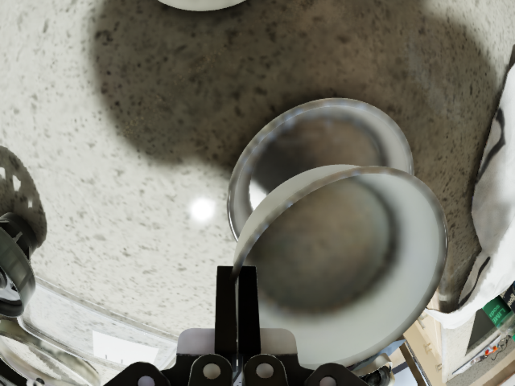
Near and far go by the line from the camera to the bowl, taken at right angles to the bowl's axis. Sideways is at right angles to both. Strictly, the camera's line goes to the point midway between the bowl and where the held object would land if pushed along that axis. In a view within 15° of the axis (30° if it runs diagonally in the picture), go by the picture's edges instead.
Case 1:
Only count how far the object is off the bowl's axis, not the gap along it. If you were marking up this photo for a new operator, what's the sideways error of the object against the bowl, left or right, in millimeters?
Left, 19.3 mm
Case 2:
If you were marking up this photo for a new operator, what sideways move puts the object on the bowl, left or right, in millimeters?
Right, 19.3 mm
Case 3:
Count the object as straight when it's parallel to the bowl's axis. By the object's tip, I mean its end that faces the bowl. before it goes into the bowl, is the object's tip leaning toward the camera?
no
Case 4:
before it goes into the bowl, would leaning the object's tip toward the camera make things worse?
no
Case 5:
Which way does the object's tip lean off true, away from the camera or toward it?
Away
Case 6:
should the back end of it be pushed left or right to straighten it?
left
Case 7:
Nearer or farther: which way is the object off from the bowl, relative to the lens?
Farther
